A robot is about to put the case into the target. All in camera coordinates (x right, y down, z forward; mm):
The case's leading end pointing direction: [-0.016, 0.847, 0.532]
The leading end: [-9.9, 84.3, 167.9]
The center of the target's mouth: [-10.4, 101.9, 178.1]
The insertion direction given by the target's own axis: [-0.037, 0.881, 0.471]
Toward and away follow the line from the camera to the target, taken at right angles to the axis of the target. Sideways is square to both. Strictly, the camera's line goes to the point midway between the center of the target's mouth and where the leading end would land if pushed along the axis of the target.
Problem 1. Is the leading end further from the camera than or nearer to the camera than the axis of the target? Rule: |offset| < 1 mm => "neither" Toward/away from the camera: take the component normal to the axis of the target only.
neither
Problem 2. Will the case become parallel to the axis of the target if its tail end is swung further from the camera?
yes
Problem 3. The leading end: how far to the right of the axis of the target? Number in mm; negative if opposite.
-0.3
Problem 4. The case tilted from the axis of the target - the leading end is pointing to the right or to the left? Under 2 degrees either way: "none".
none
